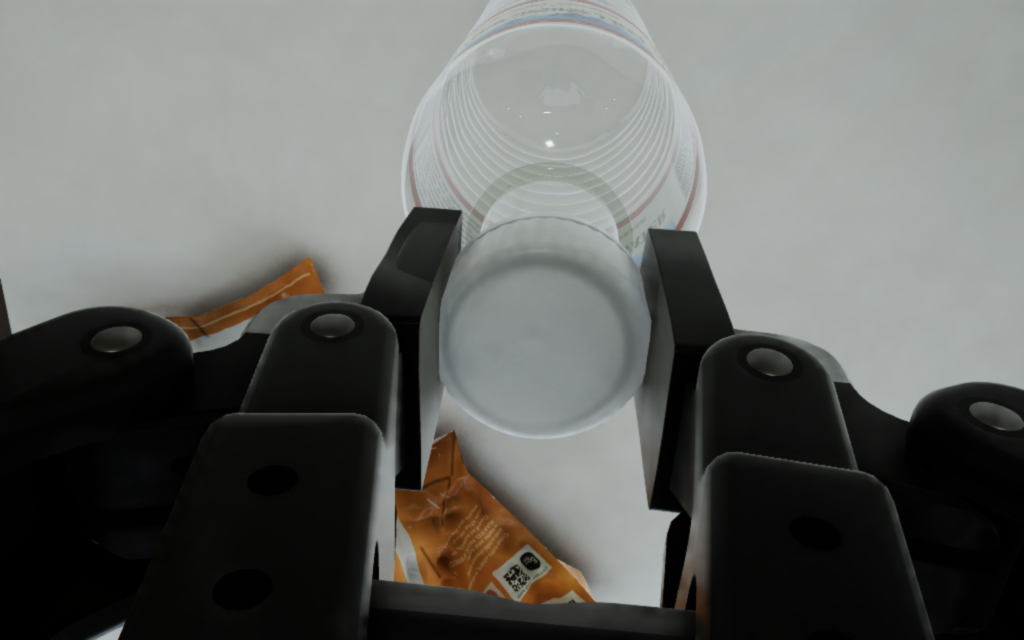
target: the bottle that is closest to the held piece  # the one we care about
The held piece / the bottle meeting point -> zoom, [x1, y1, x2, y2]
[300, 0, 720, 420]
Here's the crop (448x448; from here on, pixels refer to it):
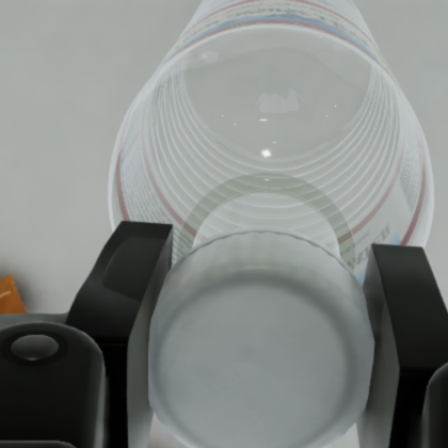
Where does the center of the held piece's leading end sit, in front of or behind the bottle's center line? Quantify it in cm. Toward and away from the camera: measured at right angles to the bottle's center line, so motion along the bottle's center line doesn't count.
in front, 0.31 cm
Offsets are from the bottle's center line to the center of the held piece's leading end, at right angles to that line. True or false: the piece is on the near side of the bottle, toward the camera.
True
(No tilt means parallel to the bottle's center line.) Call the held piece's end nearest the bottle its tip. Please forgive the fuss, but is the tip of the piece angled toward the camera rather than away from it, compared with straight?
No
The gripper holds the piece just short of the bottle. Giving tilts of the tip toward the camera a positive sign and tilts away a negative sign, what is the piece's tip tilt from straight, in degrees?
-6°
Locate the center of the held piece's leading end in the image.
(259, 328)
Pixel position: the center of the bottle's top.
(265, 263)
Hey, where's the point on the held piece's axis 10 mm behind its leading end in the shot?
(258, 356)
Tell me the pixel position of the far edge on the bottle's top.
(260, 344)
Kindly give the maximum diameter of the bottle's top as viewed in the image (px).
181 px
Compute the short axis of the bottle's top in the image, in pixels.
168 px
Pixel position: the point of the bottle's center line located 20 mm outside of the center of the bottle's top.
(262, 316)
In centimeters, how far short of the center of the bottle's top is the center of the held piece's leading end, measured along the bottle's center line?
3.00 cm
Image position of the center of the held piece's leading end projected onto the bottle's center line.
(260, 348)
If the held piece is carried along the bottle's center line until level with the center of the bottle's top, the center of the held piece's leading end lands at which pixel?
(264, 245)
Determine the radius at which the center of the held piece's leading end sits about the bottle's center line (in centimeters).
0.31 cm
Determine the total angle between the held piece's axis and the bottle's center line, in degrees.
6°
